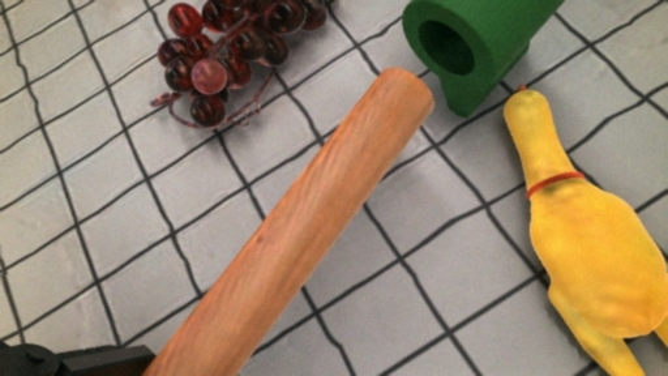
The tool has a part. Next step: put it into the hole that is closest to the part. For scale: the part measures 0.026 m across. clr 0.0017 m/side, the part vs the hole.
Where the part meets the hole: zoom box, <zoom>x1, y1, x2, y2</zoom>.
<zoom>250, 0, 530, 280</zoom>
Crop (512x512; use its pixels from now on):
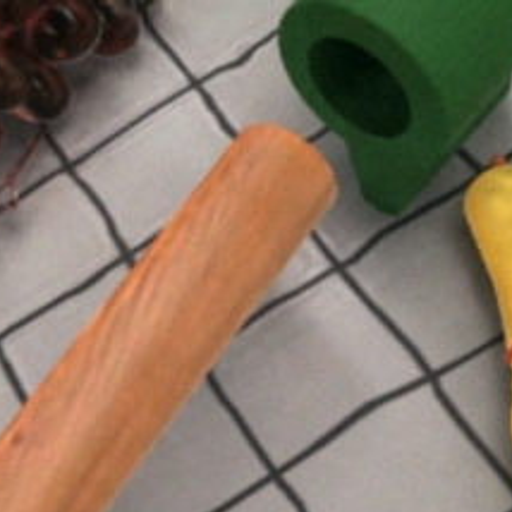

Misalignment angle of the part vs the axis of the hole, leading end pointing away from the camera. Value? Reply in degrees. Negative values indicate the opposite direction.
+8.0

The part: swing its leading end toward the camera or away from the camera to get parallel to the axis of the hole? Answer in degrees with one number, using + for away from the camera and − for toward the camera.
-8.0
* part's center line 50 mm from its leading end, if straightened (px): [139, 326]

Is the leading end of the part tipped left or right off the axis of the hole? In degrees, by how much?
left, 4.6°

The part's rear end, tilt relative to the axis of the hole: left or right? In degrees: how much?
right, 4.6°
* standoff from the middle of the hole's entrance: 25 mm
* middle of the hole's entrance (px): [357, 89]

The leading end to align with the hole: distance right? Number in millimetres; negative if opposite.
0
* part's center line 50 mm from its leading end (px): [159, 334]
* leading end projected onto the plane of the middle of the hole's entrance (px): [357, 89]
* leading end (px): [288, 164]
